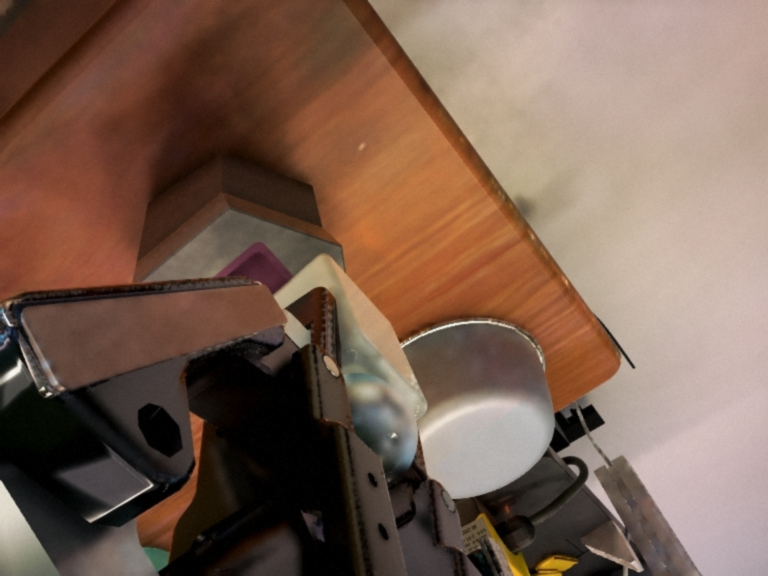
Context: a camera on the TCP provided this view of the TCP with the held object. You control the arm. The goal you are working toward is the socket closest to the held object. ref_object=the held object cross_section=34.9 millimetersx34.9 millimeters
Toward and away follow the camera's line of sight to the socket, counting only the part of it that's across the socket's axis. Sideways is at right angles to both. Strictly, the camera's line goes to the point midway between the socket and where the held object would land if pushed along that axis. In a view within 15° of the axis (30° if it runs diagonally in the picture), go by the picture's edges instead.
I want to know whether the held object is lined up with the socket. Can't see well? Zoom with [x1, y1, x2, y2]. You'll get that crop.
[110, 90, 480, 460]
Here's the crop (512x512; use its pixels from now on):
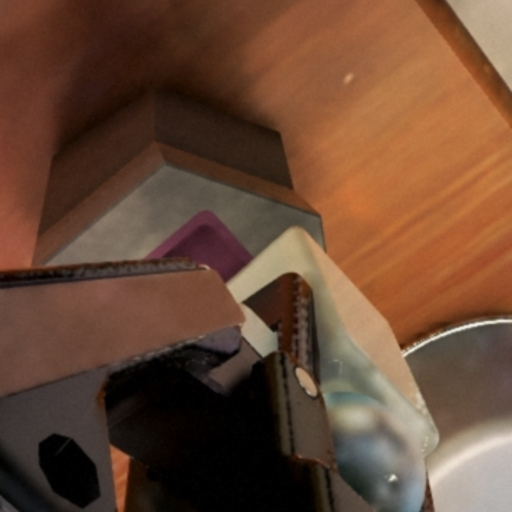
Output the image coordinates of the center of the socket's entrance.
(197, 320)
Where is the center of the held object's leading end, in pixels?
(288, 324)
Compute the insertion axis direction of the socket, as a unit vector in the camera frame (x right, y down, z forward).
[-0.31, -0.29, 0.90]
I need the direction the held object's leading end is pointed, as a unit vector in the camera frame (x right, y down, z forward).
[-0.23, -0.30, 0.93]
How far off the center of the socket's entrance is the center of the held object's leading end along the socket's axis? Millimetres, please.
26 mm
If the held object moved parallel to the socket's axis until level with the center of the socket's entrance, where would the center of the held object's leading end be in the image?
(266, 289)
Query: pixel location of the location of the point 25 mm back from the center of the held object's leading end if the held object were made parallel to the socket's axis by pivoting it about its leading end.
(315, 366)
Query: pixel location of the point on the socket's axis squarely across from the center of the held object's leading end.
(211, 360)
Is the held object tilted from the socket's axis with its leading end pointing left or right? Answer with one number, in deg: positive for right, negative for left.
5
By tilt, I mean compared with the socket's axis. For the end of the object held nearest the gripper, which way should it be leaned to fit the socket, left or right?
right
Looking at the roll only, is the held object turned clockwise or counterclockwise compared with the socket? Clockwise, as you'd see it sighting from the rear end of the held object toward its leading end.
Counterclockwise
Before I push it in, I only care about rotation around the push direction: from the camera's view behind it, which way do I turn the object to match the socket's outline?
Clockwise
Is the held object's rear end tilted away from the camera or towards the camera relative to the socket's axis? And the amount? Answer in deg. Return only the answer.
2° towards
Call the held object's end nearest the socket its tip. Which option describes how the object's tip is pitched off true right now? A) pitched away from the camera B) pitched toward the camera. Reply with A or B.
A
